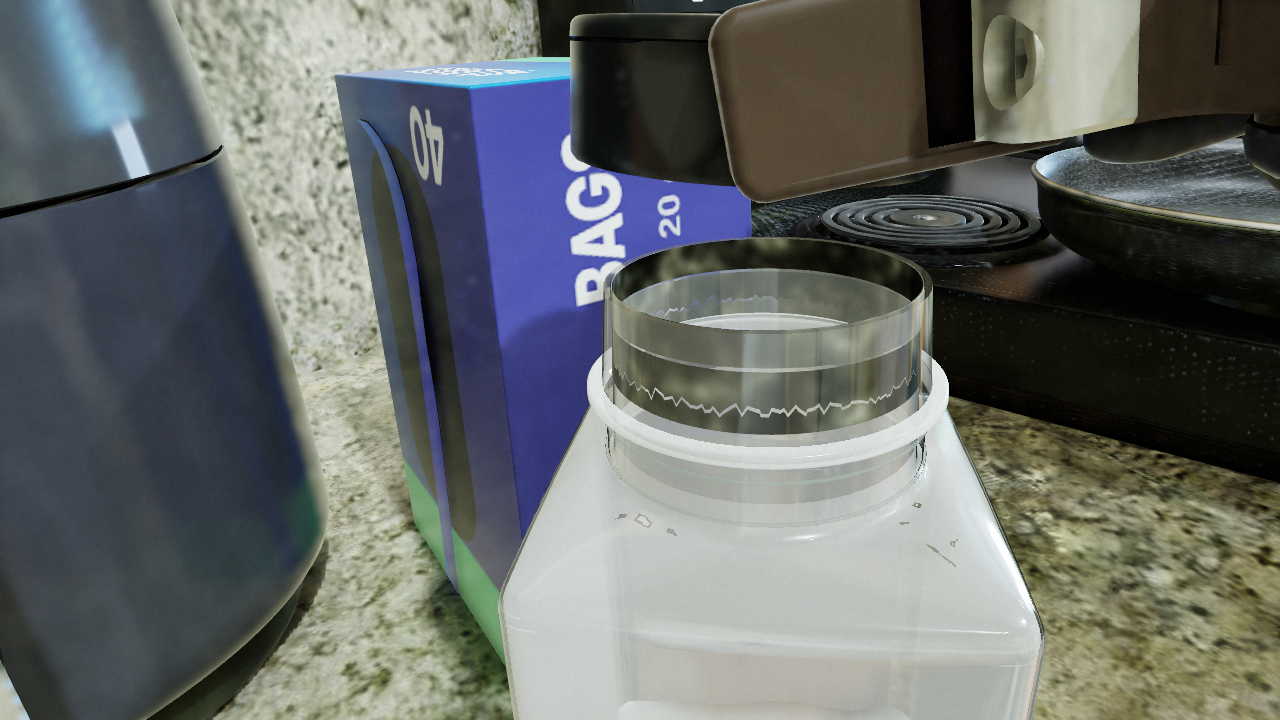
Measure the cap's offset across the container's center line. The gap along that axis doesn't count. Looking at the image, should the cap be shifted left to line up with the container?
No

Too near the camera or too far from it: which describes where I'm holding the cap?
Too far from it.

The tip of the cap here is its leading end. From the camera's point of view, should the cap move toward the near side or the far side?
Toward the near side.

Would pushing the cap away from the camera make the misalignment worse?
Yes

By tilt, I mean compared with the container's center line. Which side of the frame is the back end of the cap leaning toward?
Right

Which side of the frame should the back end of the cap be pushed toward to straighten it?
Left

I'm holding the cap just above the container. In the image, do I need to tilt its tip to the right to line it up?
Yes
